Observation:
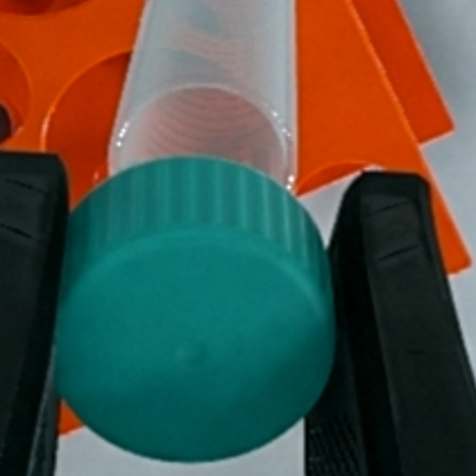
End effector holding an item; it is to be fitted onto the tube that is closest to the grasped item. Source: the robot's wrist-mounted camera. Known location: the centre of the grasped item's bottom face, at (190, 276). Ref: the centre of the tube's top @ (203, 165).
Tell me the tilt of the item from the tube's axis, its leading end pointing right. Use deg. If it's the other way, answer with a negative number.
-5

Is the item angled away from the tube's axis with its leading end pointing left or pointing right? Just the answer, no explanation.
Left

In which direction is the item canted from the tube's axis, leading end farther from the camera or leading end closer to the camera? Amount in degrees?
Closer, 5°
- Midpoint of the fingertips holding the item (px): (200, 209)
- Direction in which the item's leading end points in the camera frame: [-0.08, -0.54, 0.84]
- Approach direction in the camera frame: [-0.01, -0.45, 0.89]
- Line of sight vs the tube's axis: 23°
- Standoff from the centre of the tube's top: 21.4 mm
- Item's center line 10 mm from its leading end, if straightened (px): (182, 337)
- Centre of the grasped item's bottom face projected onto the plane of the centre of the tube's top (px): (204, 168)
